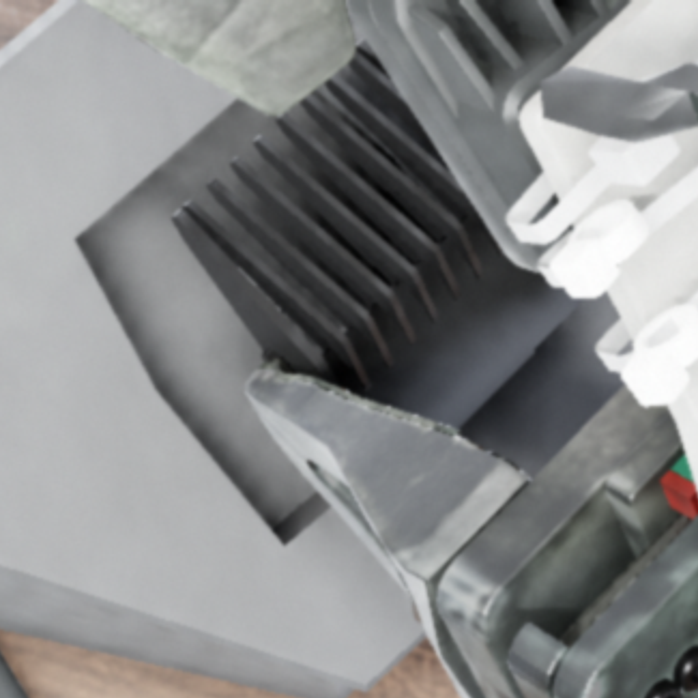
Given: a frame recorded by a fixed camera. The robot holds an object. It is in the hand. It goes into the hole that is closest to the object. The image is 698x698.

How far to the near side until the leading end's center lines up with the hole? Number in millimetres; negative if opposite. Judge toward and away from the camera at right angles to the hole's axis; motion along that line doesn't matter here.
8.9
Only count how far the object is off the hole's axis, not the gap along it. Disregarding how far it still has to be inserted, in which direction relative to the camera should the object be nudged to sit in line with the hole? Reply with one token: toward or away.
toward
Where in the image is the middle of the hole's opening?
(302, 290)
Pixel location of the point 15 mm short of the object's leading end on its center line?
(412, 258)
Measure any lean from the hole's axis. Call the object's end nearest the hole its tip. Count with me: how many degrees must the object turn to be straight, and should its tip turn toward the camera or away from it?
1.8 degrees, away from the camera.
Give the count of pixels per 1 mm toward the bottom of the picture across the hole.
6.6
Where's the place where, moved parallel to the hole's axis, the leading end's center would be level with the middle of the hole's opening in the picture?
(362, 262)
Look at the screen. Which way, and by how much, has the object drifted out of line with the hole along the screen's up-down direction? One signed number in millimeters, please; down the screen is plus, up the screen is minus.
-5.5 mm
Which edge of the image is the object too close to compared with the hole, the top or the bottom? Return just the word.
top
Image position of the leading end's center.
(373, 264)
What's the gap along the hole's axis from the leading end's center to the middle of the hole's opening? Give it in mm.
5.0 mm
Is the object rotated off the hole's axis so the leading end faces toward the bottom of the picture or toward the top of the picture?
Down
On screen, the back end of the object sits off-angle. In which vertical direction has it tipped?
Up
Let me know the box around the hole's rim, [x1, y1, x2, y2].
[49, 27, 541, 549]
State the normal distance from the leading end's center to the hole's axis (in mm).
10.5 mm
